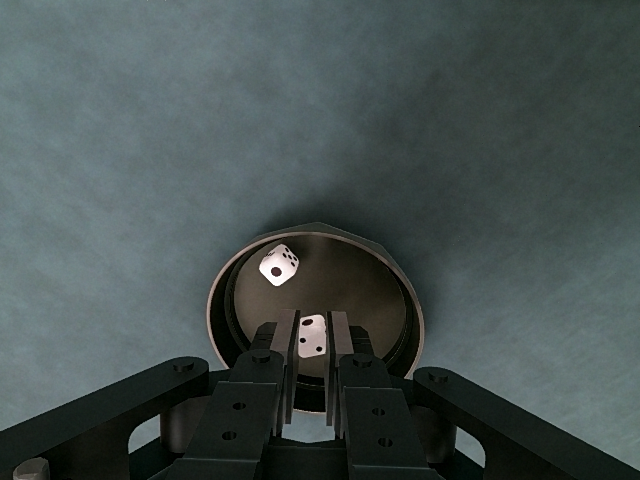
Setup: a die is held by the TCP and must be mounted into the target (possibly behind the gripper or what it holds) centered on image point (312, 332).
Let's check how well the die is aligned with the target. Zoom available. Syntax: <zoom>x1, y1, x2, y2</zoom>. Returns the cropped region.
<zoom>150, 120, 500, 470</zoom>
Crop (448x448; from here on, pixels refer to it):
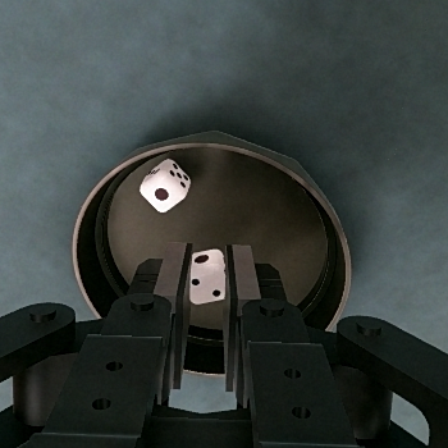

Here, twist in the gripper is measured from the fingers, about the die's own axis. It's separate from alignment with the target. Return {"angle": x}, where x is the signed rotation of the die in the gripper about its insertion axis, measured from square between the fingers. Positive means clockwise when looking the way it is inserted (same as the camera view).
{"angle": -15.5}

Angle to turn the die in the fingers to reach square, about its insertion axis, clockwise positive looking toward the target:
+15.5°

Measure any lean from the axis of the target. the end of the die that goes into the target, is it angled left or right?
left

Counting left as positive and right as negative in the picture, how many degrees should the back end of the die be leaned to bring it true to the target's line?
6.3°

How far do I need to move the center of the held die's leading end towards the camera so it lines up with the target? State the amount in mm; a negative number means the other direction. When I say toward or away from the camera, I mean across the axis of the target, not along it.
-5.8

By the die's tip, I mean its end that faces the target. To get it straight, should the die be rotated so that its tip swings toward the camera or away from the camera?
Toward the camera

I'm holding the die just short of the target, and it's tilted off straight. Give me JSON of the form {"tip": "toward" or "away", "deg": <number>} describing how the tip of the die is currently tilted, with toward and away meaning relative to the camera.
{"tip": "away", "deg": 5.2}

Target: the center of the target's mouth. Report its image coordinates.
[207, 271]

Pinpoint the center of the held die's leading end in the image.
[206, 265]

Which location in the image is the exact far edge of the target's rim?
[183, 369]

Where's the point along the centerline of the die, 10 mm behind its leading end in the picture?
[206, 285]

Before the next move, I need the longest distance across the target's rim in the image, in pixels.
272

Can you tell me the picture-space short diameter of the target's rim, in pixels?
222

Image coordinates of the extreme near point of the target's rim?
[236, 151]

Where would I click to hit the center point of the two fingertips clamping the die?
[208, 287]

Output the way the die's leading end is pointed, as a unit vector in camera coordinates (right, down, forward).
[0.00, -0.35, 0.94]

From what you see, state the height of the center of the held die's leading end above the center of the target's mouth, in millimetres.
5.0

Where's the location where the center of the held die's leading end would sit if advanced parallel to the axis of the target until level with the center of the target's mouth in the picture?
[209, 255]
